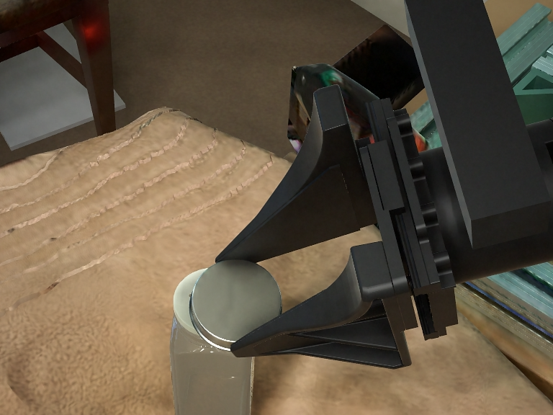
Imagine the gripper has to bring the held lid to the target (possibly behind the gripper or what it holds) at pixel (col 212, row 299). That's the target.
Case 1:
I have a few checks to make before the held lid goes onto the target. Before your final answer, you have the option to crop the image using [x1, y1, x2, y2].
[140, 225, 330, 415]
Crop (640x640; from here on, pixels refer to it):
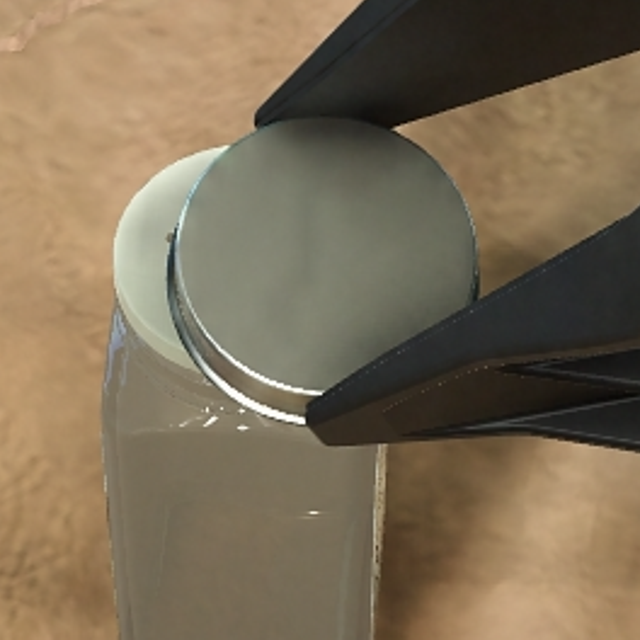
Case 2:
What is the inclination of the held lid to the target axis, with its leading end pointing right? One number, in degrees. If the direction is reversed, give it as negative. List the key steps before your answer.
Leading end at (323, 279)
10 mm back along its center line: (327, 253)
If it were straight, that would be at (323, 238)
The difference has a component of 3.8 px right
At about 7.28 px/mm, that's 3.8 / 7.28 = 0.5 mm
Its tail end leans asin(0.5 / 10) = 3° that way, so its leading end points left
Answer: -3
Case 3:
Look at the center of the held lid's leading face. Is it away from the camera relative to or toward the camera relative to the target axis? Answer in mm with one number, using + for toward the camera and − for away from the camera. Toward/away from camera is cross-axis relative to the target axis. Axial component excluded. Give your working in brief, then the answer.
Leading end at (323, 279), target at (246, 250)
Gap along the axis ≈ 8.9 mm
Pushed straight on, it lands at (323, 315)
Its miss has a component of 67.2 px toward the camera
Scale that way ≈ 5.8 px/mm
Offset = 67.2 / 5.8 = 11.6 mm
Answer: 11.6
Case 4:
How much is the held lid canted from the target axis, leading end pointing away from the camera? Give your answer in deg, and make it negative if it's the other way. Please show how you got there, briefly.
If it were straight, the held lid would be seen about 34° from end-on
It's seen about 22° from end-on
Its tail end leans 34 - 22 = 12° toward the camera, so its leading end points away from the camera
Answer: 12
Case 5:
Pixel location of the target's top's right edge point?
(381, 247)
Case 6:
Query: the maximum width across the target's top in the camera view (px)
269 px
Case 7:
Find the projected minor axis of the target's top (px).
220 px
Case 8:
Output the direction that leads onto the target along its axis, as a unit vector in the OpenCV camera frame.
[-0.03, 0.64, 0.76]
